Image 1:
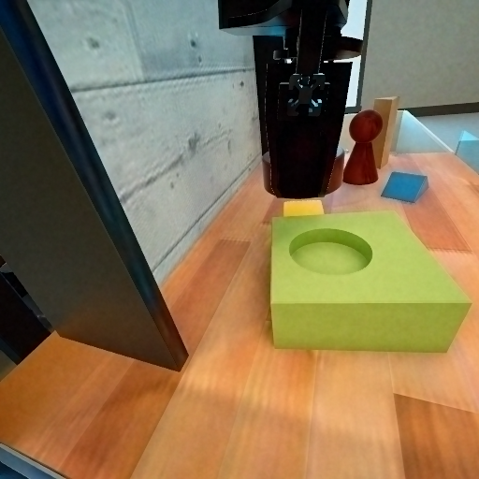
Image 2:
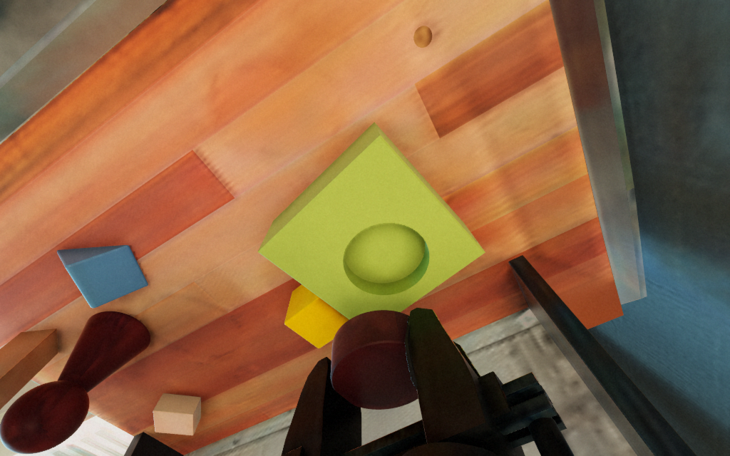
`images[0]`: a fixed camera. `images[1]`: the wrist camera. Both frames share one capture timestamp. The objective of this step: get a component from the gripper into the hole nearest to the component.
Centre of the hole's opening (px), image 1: [328, 248]
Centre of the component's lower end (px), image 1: [301, 183]
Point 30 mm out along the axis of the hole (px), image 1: [332, 197]
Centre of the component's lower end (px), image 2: [379, 344]
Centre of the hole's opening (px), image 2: [386, 261]
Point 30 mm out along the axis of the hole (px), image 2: [394, 304]
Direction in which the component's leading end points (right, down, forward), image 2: [-0.05, -0.47, 0.88]
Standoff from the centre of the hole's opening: 30 mm
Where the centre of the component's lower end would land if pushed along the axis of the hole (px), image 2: [374, 297]
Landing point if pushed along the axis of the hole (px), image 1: [301, 231]
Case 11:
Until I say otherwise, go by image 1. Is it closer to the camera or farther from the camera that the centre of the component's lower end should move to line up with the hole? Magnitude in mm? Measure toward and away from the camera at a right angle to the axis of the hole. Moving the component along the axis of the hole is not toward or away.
17 mm closer
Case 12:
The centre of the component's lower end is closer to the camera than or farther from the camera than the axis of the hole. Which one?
Farther
